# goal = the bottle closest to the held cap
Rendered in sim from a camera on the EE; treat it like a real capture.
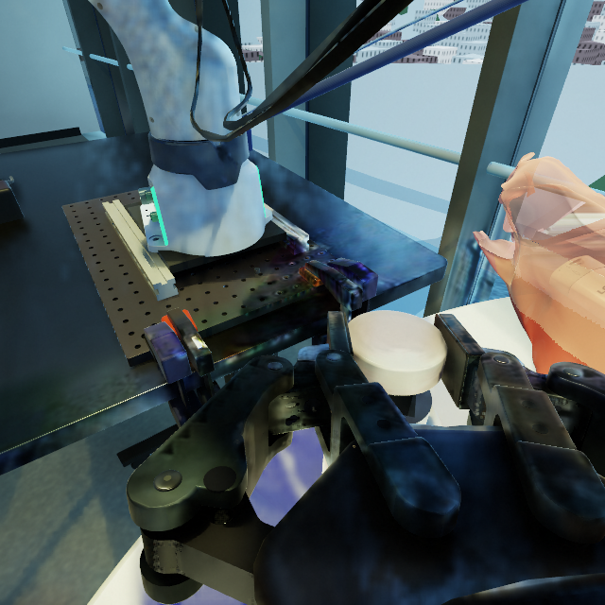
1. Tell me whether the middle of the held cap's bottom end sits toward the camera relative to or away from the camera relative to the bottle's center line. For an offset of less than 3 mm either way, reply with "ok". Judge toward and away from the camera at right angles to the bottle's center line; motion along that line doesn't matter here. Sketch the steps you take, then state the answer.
Lower end at [390, 361], bottle at [391, 392]
Gap along the axis ≈ 22.7 mm
Pushed straight on, it lands at [383, 397]
Its miss has a component of 6.6 px toward the camera
Scale that way ≈ 1.74 px/mm
Offset = 6.6 / 1.74 = 3.8 mm
Final answer: toward
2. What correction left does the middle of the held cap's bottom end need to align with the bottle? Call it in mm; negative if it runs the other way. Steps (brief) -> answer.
Lower end at [390, 361], bottle at [391, 392]
Gap along the axis ≈ 22.7 mm
Pushed straight on, it lands at [383, 397]
Its miss has a component of 7.0 px left
Scale that way ≈ 2.35 px/mm
Offset = 7.0 / 2.35 = 3.0 mm
Final answer: -3.0
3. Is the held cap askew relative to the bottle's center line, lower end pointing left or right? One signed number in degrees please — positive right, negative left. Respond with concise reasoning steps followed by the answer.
Lower end at [390, 361]
10 mm back along its center line: [394, 341]
If it were straight, that would be at [394, 343]
The difference has a component of 0.7 px left
At about 2.65 px/mm, that's 0.7 / 2.65 = 0.3 mm
Its top leans asin(0.3 / 10) = 2° that way, so its lower end points right
Final answer: 2
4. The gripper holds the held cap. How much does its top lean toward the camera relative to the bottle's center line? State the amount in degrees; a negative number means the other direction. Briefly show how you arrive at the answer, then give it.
If it were straight, the held cap would be seen about 46° from end-on
It's seen about 52° from end-on
Its top leans 52 - 46 = 6° away from the camera, so its lower end points toward the camera
Final answer: -6
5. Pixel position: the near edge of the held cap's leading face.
[383, 394]
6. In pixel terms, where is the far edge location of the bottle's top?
[397, 365]
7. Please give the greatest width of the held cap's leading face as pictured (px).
103
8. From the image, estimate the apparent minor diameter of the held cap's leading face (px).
62
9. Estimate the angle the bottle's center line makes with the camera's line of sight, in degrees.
41
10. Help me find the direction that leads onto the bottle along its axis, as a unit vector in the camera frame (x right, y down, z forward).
[-0.01, 0.79, 0.61]
